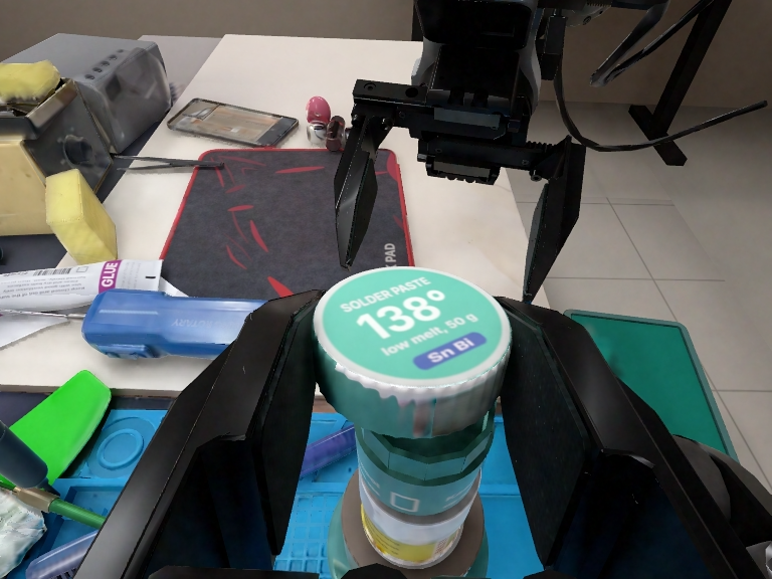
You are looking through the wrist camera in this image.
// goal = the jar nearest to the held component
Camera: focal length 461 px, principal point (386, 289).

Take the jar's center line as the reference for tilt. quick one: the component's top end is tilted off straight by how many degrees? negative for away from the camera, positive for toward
-12°
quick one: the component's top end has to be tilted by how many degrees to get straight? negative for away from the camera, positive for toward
+12°
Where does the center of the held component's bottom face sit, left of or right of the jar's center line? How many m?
left, 0.0050 m
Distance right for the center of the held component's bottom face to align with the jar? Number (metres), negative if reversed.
+0.0050
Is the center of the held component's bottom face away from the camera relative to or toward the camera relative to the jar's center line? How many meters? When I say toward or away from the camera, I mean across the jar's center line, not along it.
toward, 0.0031 m
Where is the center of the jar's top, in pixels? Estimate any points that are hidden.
(426, 395)
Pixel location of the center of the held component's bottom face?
(407, 363)
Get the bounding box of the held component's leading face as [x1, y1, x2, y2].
[313, 308, 502, 440]
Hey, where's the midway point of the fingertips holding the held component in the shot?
(407, 302)
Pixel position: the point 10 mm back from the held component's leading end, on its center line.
(411, 324)
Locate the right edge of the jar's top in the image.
(497, 406)
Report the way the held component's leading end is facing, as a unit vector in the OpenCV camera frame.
[-0.04, 0.83, 0.56]
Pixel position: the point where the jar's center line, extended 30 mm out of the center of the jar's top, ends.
(441, 310)
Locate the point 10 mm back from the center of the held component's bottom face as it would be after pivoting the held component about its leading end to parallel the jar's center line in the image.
(410, 332)
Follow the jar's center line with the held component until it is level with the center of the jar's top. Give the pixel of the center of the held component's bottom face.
(403, 404)
